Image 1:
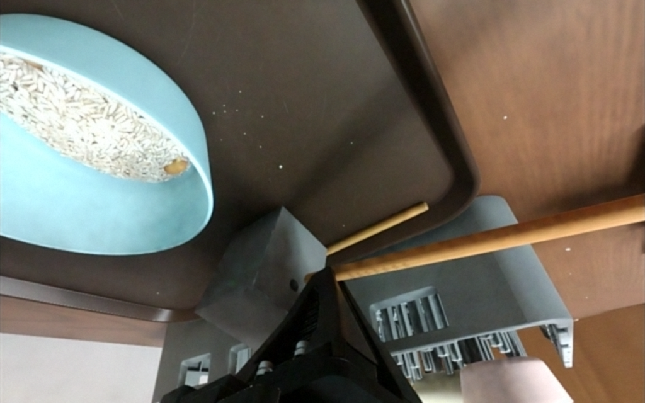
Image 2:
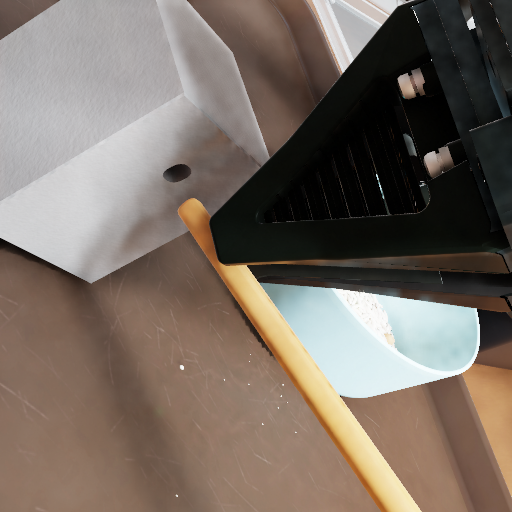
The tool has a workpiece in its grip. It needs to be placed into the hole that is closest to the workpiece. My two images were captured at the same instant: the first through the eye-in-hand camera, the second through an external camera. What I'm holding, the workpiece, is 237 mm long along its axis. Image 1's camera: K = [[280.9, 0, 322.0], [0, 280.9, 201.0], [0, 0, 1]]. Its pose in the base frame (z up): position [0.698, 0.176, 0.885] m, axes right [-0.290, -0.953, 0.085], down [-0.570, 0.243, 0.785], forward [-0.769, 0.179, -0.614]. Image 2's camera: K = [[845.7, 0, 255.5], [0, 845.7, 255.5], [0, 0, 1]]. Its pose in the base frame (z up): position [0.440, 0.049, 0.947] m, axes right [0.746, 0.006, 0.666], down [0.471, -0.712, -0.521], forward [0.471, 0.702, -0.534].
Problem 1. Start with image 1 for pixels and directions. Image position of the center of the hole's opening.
[294, 285]

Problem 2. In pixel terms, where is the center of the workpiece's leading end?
[307, 280]

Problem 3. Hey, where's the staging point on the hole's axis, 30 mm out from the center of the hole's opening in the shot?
[329, 270]

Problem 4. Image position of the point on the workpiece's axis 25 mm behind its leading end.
[334, 274]

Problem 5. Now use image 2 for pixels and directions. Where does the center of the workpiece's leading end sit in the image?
[187, 205]

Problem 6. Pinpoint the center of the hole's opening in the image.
[177, 173]

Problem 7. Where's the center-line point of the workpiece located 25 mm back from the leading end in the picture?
[232, 269]

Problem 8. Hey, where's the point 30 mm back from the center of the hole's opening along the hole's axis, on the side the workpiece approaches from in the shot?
[201, 258]

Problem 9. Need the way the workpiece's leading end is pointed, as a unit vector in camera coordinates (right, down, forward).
[-0.52, -0.72, 0.46]

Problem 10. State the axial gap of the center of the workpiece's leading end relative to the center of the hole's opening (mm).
12.0

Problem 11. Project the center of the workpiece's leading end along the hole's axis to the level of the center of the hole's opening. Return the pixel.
[178, 172]

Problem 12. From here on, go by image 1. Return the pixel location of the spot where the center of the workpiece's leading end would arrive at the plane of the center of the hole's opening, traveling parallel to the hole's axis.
[294, 285]

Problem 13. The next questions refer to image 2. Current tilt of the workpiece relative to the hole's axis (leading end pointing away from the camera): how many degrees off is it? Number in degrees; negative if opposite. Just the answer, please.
+1

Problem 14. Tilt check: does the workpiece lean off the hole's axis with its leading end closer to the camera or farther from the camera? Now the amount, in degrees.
1 deg farther

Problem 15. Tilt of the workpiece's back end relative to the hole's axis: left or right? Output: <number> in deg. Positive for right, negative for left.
+16
